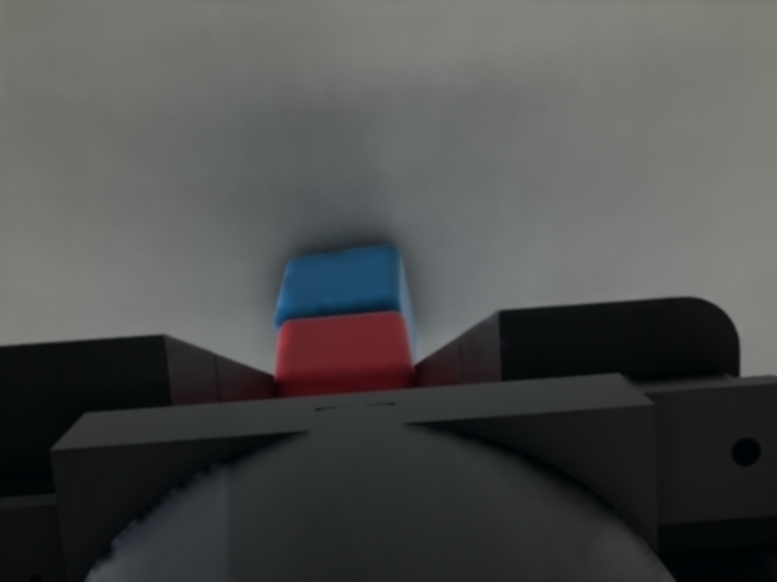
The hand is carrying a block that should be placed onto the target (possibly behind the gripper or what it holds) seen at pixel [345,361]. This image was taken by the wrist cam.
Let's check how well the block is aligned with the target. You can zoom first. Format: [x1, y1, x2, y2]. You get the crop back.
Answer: [230, 210, 490, 470]
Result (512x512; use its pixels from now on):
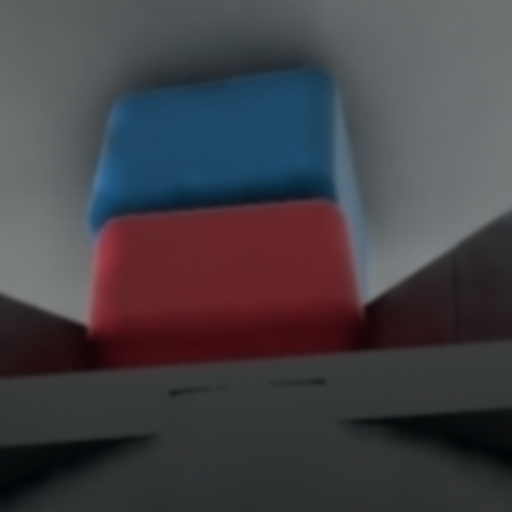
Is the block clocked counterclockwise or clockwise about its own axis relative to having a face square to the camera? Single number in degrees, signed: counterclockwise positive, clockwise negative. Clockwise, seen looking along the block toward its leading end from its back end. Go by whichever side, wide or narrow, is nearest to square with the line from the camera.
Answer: 3
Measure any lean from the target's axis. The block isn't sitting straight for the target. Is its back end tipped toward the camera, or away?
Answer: Toward
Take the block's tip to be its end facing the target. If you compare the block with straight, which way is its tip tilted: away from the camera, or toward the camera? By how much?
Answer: Away from the camera, 8 degrees
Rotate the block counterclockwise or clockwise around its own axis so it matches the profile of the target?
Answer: counterclockwise
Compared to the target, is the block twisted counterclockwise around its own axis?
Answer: no
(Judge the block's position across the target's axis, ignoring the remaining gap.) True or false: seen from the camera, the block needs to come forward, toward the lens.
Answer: False
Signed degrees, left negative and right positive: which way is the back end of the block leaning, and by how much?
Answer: +4°
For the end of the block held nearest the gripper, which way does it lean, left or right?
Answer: right
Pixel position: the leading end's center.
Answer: (231, 315)
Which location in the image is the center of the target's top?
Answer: (229, 297)
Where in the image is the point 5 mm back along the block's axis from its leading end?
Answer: (232, 338)
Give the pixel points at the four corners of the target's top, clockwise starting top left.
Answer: (85, 217), (325, 183), (365, 373), (139, 402)
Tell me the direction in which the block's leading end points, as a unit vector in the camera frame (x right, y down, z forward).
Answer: [-0.06, -0.40, 0.92]
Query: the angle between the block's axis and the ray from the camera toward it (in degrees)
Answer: 28 degrees
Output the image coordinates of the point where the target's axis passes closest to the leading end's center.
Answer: (225, 328)
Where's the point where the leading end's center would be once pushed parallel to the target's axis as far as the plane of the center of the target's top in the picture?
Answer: (234, 284)
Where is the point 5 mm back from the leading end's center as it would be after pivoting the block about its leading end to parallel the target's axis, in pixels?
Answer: (228, 344)
